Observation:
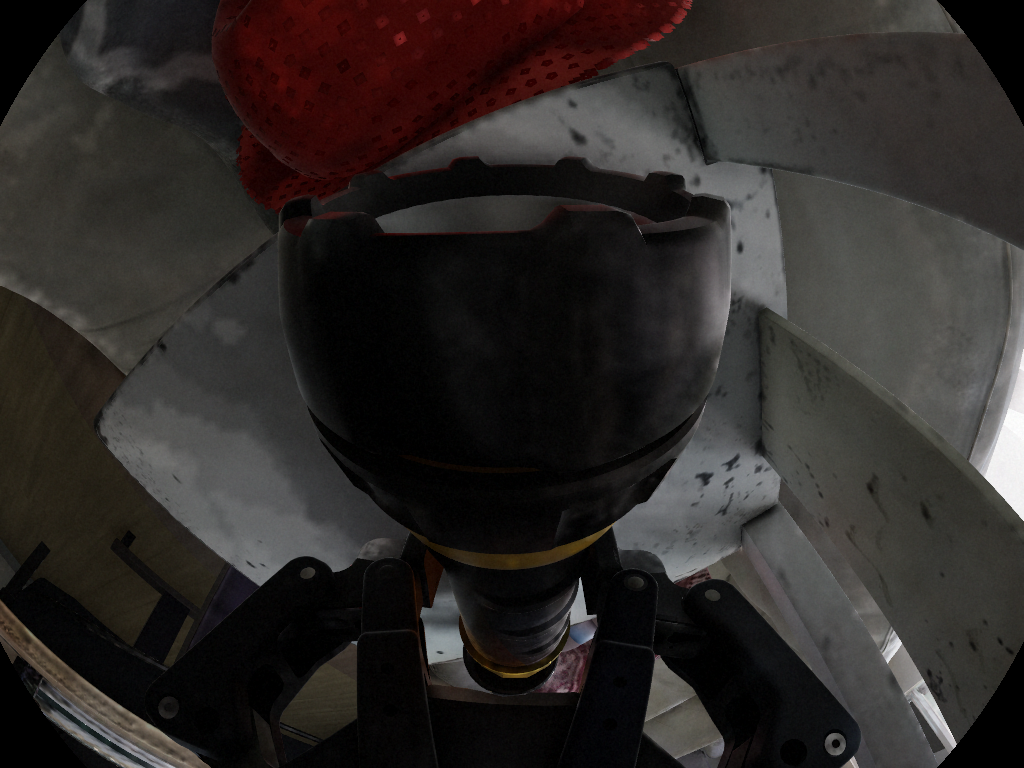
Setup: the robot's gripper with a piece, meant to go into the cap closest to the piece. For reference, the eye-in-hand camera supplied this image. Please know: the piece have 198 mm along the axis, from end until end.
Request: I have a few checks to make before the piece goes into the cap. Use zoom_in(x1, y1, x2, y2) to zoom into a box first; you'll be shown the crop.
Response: zoom_in(300, 310, 730, 740)
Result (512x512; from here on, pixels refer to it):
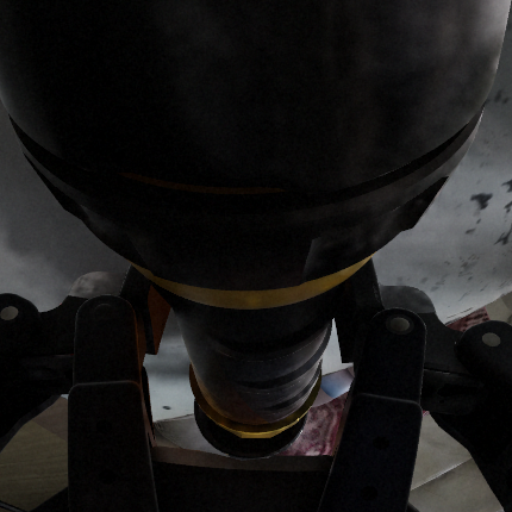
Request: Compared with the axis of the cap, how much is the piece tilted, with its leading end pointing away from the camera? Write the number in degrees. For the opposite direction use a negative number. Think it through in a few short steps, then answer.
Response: Leading end at [256, 389]
50 mm back along its center line: [254, 349]
If it were straight, that would be at [254, 342]
The difference has a component of 6.9 px closer to the camera
At about 2.59 px/mm, that's 6.9 / 2.59 = 2.7 mm
Its rear end leans asin(2.7 / 50) = 3° that way, so its leading end points farther from the camera
Answer: 3
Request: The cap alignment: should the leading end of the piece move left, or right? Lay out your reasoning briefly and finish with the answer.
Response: Leading end at [256, 389], cap at [251, 405]
Gap along the axis ≈ 19.0 mm
Pushed straight in, it lands at [256, 401]
Its miss has a component of 5.5 px right
Scale that way ≈ 2.2 px/mm
Offset = 5.5 / 2.2 = 2.5 mm
Answer: Left
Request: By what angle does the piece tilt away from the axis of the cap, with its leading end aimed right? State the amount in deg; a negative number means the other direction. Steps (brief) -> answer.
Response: Leading end at [256, 389]
50 mm back along its center line: [254, 349]
If it were straight, that would be at [254, 342]
The difference has a component of 0.7 px left
At about 2.99 px/mm, that's 0.7 / 2.99 = 0.2 mm
Its rear end leans asin(0.2 / 50) = 0° that way
Answer: 0
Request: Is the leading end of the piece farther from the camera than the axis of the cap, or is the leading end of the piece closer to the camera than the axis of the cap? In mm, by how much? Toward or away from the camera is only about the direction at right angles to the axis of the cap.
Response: 1.9 mm farther
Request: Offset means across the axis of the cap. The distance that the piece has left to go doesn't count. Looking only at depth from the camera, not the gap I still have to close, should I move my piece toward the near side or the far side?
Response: Toward the near side.
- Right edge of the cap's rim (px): [303, 402]
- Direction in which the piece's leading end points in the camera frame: [0.02, 0.79, 0.61]
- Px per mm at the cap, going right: 2.2
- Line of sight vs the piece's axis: 16°
